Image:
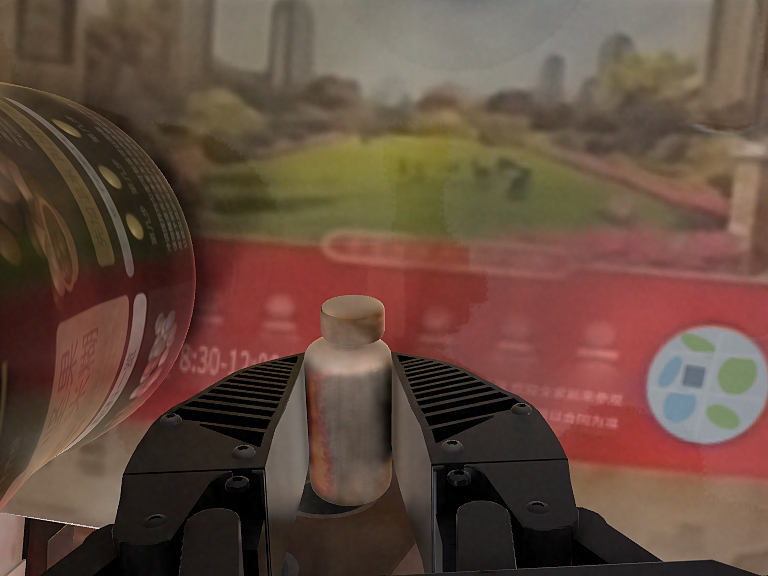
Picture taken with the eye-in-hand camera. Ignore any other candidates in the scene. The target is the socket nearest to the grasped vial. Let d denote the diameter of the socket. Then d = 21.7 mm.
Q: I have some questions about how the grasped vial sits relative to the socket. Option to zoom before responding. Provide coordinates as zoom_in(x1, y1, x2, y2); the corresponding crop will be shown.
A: zoom_in(110, 186, 500, 576)
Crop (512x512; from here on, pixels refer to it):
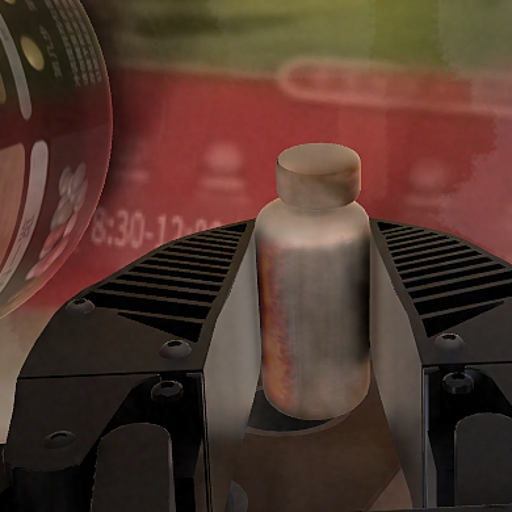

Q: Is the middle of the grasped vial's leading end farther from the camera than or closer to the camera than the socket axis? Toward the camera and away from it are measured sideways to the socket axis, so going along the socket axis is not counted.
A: closer

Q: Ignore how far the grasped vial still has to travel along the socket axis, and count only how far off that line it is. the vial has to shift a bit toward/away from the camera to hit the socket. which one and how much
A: away, 5.2 mm

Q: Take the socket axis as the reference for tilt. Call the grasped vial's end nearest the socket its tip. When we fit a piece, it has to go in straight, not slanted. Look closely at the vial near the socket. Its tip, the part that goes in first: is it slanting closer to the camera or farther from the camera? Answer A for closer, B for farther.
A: B

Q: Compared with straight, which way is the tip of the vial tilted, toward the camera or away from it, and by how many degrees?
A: Away from the camera, 14.4°

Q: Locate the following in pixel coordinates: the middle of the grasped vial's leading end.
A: (316, 389)

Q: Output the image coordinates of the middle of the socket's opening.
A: (287, 407)

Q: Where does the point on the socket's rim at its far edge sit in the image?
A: (287, 385)

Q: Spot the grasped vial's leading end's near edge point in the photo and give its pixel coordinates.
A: (317, 424)

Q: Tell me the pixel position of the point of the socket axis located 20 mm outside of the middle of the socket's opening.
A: (285, 310)

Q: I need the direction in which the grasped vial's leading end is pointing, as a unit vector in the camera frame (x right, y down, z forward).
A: [0.00, 0.93, 0.37]

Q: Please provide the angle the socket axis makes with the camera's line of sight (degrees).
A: 66.5

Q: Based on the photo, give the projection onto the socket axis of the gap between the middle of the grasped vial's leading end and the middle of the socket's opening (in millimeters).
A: 5.6

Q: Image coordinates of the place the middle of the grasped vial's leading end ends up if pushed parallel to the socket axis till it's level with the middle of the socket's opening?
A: (316, 417)

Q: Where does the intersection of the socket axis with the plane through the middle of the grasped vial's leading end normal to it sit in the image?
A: (286, 380)
